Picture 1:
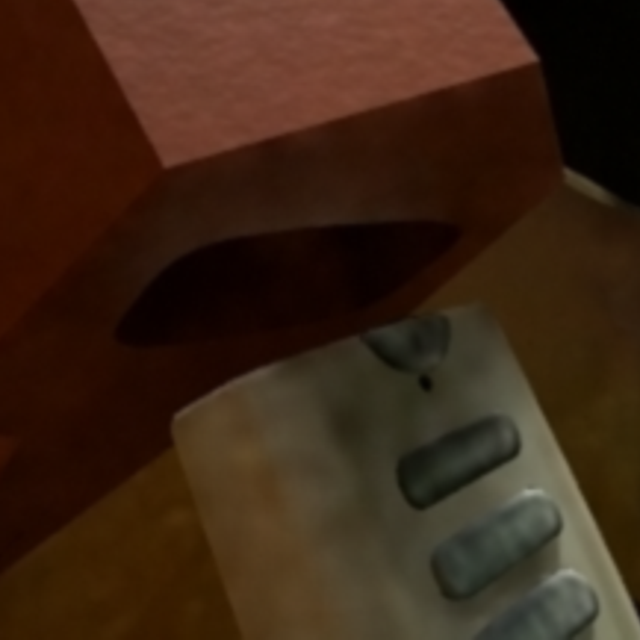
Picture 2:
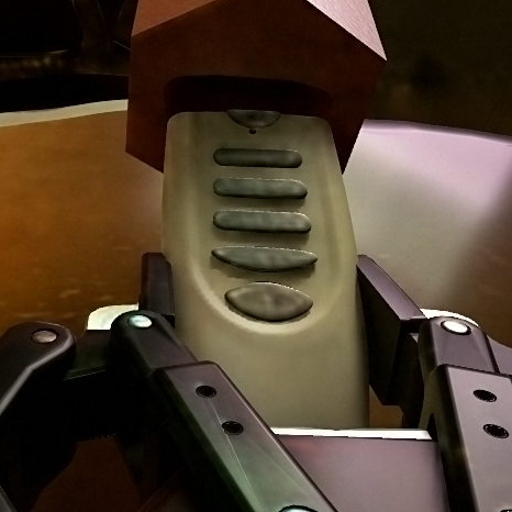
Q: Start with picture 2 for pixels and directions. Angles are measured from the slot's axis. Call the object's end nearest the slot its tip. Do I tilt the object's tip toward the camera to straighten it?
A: No.
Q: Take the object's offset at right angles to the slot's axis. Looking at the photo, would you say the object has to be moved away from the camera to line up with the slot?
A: No
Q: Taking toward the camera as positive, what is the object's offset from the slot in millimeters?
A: -0.8 mm
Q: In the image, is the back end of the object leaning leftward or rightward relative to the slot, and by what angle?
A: Rightward, 2°
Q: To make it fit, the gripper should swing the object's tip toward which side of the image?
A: Right
